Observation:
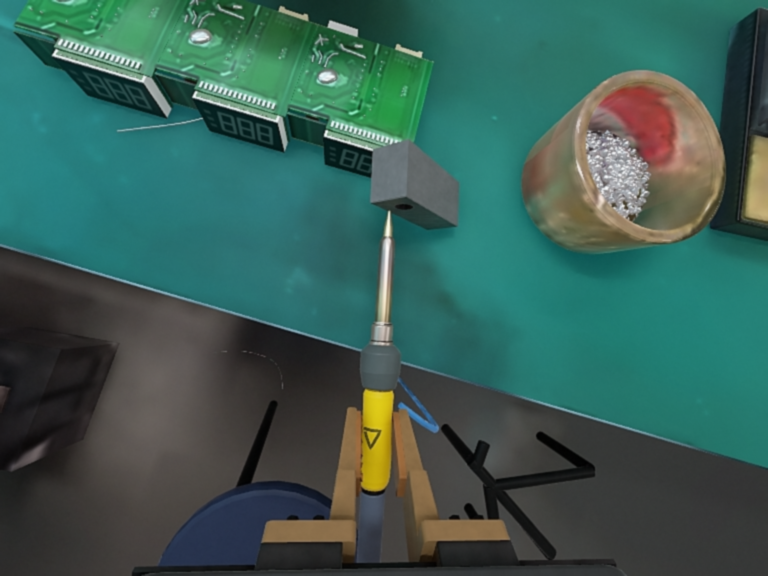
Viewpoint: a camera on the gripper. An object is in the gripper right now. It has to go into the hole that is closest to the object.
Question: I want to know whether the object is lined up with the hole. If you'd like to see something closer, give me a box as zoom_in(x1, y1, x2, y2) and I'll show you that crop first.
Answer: zoom_in(340, 160, 440, 260)
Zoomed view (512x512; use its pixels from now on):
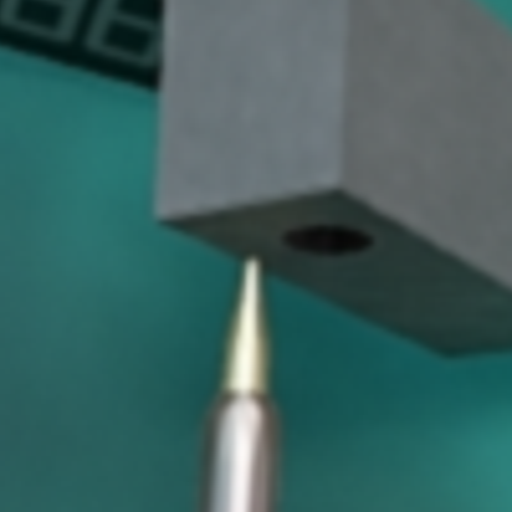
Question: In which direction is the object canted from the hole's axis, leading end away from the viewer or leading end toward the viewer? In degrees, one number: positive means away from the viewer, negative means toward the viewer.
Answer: 0
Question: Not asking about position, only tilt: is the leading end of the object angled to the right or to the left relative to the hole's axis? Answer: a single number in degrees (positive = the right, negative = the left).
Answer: 1
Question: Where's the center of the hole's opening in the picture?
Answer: (327,240)
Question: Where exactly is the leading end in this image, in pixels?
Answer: (252,257)
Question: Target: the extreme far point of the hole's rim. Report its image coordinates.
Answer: (325,254)
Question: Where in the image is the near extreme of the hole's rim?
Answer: (328,225)
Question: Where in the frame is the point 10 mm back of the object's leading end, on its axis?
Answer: (246,358)
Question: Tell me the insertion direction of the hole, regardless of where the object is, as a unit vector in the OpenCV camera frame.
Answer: [0.04, -1.00, 0.07]
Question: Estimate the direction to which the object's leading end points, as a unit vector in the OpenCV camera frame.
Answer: [0.06, -1.00, 0.07]
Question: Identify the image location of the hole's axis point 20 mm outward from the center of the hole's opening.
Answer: (318,442)
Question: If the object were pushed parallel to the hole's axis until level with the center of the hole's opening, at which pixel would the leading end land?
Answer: (253,239)
